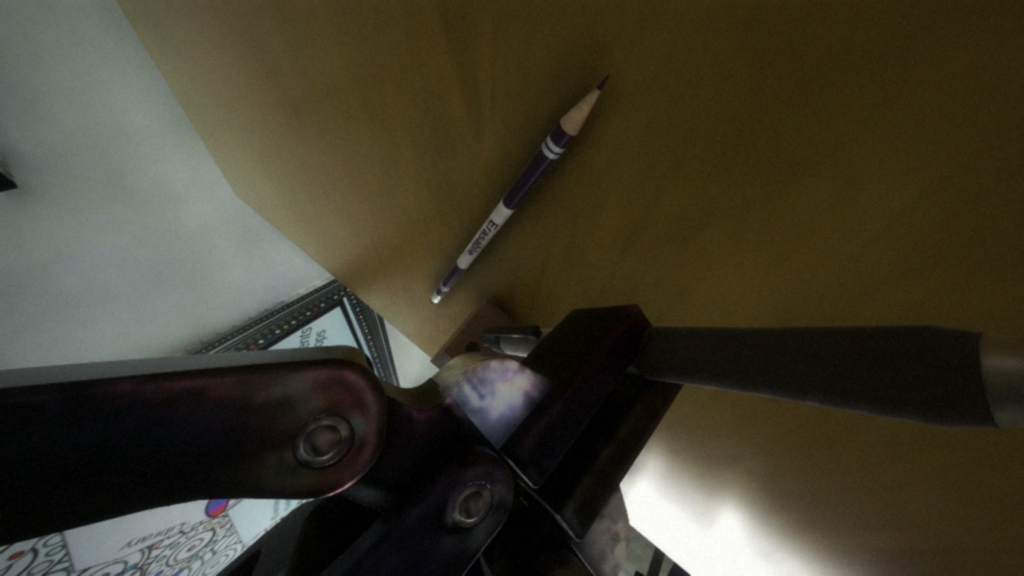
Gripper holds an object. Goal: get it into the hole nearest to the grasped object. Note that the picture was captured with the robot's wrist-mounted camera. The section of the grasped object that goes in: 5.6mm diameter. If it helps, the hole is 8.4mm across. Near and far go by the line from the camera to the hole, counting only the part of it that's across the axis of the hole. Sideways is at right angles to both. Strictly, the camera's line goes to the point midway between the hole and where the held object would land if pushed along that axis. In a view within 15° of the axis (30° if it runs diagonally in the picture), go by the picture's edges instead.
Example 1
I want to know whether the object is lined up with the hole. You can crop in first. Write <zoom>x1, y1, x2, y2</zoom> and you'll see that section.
<zoom>420, 280, 530, 390</zoom>
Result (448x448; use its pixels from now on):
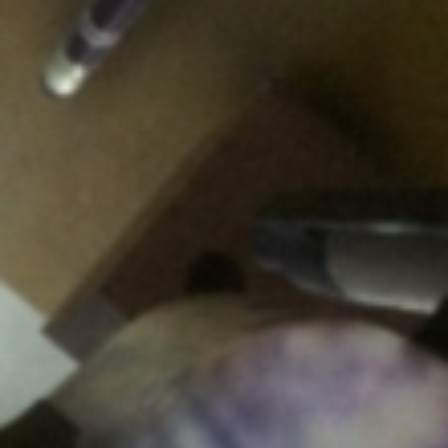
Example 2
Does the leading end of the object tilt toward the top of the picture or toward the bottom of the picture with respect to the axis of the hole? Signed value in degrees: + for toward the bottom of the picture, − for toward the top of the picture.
-13
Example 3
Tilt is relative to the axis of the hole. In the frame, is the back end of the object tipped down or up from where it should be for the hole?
down
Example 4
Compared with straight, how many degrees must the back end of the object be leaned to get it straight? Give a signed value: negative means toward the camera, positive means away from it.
+7°
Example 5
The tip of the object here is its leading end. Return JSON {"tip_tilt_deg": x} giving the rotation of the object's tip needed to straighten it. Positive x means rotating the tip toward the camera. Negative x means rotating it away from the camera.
{"tip_tilt_deg": 7}
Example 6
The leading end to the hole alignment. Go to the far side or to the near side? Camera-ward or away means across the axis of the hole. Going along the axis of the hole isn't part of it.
Far side
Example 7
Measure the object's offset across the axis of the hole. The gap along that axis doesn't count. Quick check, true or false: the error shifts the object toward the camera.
True
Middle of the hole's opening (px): (214, 282)
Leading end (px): (270, 242)
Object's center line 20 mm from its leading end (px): (352, 248)
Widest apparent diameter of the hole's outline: 63 px
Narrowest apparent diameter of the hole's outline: 58 px
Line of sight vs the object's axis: 23 degrees
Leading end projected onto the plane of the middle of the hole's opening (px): (169, 300)
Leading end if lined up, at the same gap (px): (322, 222)
